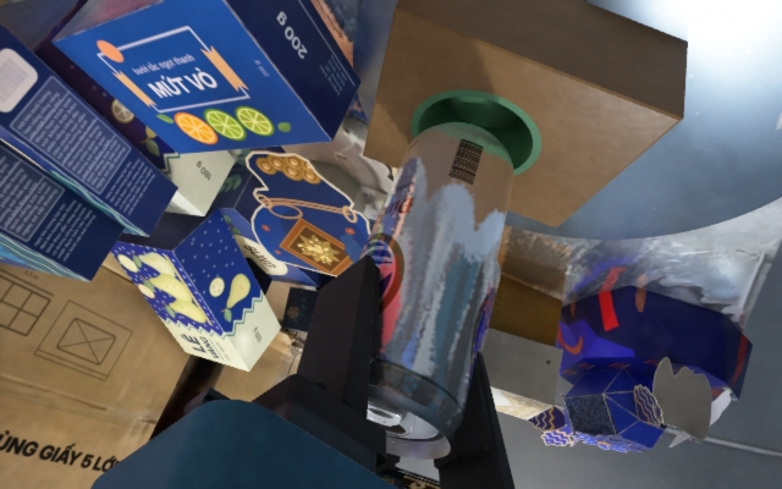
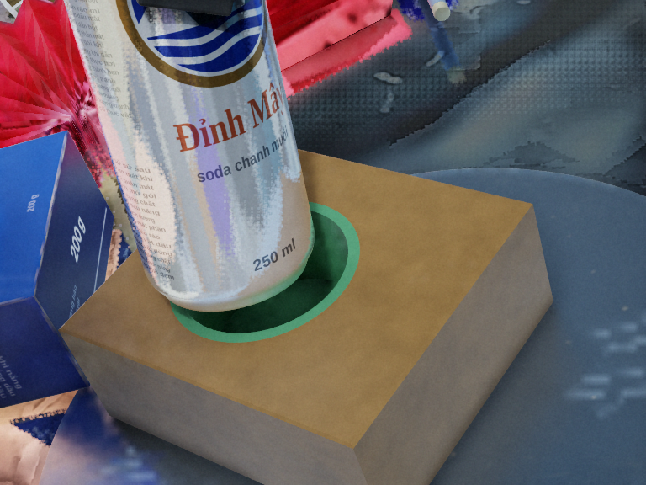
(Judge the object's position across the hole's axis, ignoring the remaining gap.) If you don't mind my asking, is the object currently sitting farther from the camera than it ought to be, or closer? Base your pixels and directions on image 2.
closer
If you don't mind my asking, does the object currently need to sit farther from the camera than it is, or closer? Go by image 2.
farther
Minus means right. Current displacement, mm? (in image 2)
8.4 mm
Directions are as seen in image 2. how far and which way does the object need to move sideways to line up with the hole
8.4 mm right
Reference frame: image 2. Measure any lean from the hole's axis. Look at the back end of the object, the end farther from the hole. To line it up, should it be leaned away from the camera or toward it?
Toward it
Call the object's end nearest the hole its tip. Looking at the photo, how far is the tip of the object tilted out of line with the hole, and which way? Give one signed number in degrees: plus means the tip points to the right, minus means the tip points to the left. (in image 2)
-8°
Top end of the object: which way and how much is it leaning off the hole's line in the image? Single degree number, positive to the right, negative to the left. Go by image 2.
8°
